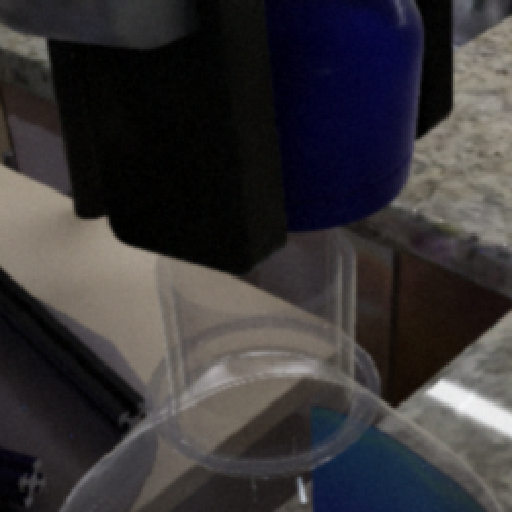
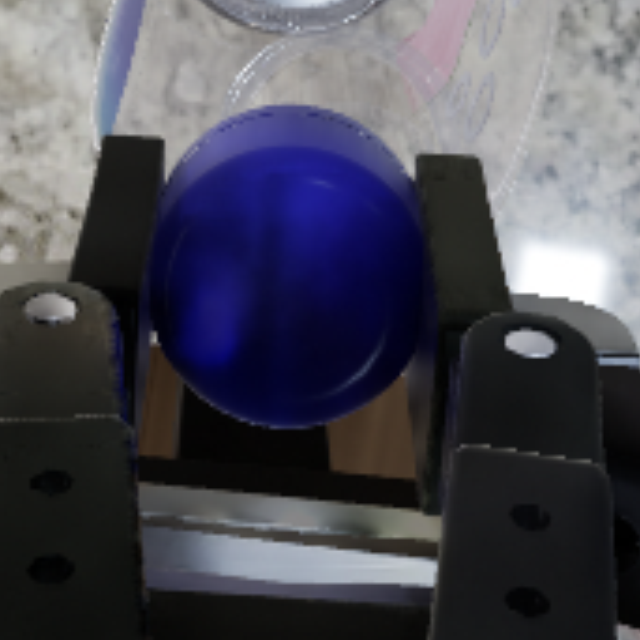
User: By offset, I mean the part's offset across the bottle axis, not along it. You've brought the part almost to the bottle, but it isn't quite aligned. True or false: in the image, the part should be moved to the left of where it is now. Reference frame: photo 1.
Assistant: True
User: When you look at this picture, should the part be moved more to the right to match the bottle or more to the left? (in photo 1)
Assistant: left
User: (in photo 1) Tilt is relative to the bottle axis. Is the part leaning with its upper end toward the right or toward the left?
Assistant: Its upper end is leaning toward the right.
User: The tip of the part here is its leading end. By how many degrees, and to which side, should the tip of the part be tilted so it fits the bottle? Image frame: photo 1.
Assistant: 4° to the right
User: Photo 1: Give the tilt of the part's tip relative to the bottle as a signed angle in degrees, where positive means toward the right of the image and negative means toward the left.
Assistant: -4°
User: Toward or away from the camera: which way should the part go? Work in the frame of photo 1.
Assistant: Toward the camera
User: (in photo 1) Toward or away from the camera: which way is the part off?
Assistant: Away from the camera
